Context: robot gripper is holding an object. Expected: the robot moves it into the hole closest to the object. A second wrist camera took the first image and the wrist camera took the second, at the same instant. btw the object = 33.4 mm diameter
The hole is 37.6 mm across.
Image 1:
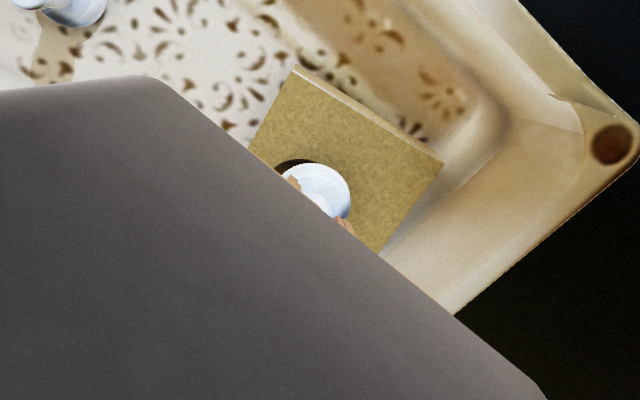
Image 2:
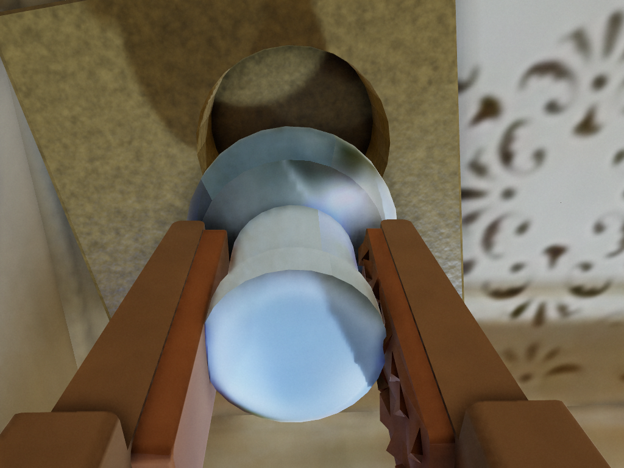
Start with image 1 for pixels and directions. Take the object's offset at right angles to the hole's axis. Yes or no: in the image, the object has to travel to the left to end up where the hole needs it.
Yes
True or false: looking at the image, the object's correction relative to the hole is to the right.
False
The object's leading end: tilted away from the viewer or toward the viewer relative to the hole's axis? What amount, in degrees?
toward, 1 degree
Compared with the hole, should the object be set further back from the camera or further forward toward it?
Further back
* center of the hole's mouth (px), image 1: (300, 197)
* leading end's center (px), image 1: (311, 200)
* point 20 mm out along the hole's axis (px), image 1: (297, 213)
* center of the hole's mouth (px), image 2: (294, 148)
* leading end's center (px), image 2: (292, 227)
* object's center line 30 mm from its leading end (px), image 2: (294, 334)
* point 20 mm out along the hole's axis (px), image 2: (296, 181)
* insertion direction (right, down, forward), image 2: [-0.05, -0.42, 0.91]
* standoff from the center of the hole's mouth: 18.8 mm
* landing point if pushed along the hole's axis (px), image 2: (291, 189)
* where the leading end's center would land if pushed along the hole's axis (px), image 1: (313, 185)
